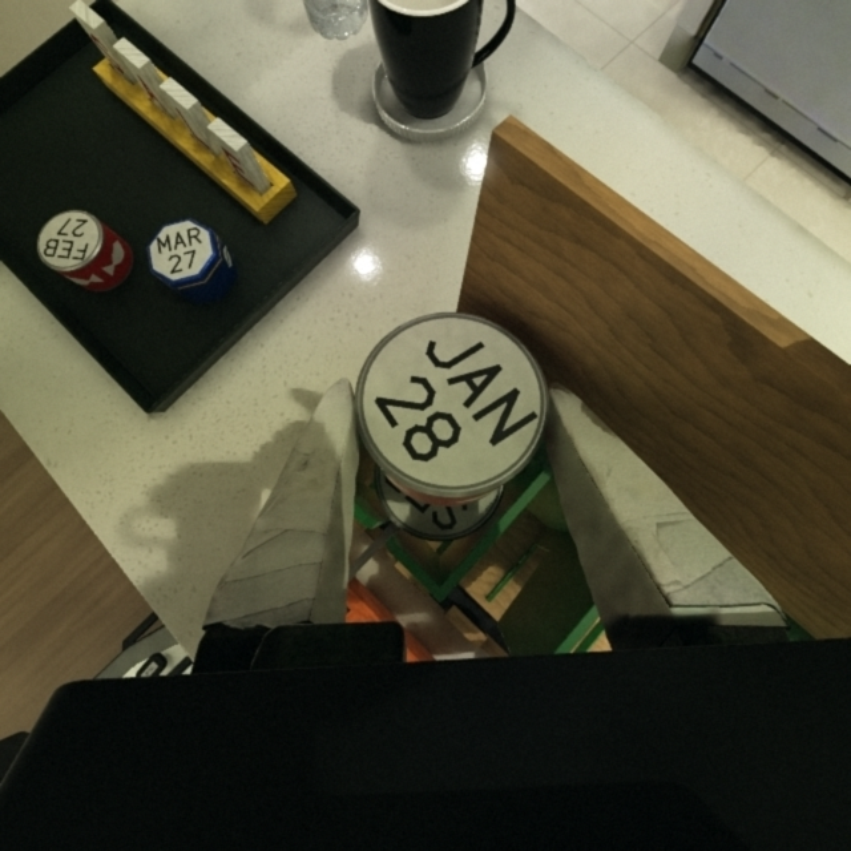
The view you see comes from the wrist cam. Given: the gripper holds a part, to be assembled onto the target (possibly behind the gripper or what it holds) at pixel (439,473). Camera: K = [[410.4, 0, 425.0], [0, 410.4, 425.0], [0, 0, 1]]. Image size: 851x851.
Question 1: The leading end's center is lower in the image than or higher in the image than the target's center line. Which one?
Higher
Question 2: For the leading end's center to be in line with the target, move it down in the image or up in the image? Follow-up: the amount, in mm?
Down, 14.2 mm
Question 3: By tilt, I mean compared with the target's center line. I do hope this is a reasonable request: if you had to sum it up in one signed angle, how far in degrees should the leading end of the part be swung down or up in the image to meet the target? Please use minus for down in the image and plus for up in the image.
+5°
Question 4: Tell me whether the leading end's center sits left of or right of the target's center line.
Right
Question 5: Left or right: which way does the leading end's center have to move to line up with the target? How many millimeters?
Left, 2.9 mm
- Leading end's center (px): [446, 430]
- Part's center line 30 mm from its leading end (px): [450, 404]
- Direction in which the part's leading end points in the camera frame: [0.01, 0.26, 0.97]
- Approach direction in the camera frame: [0.03, 0.17, 0.98]
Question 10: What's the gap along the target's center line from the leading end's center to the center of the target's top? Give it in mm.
Unclear from nearly end-on: roughly 17 to 35 mm. A look from the side would help.
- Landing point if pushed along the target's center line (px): [445, 438]
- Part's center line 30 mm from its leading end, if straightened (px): [448, 413]
